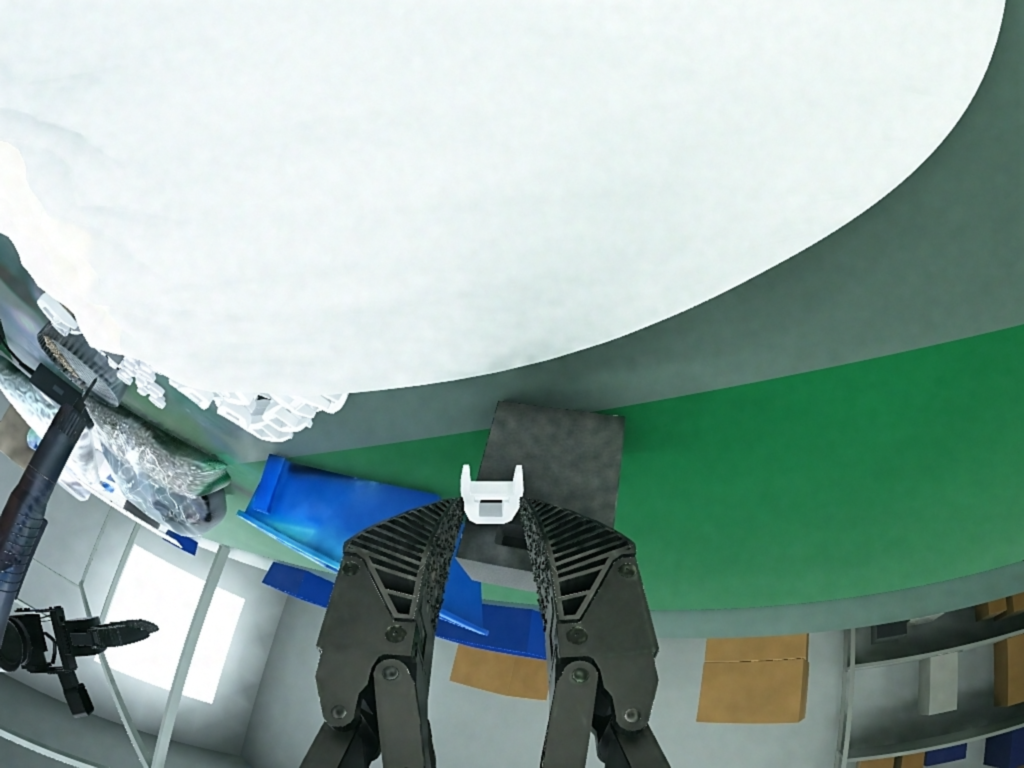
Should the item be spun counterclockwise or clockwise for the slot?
Clockwise
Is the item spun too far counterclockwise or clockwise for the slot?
Counterclockwise
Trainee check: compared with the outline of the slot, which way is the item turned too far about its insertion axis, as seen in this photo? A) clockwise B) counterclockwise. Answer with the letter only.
B
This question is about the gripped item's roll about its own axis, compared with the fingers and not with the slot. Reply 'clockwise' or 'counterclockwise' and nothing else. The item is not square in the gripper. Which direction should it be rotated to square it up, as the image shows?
clockwise
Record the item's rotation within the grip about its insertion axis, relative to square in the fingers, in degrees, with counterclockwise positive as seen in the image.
+2°
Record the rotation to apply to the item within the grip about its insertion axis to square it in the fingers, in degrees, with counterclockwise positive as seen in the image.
-2°
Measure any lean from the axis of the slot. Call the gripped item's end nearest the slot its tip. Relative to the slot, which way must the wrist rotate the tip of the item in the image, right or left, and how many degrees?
Right, 12 degrees
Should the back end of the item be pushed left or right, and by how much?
Left, 12°
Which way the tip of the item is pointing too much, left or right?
It points too much to the left.
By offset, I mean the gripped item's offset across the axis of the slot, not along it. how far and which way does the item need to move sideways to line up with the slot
12.0 mm right
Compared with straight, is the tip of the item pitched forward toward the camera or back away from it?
The tip is pitched forward toward the camera.
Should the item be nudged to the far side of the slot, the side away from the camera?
No
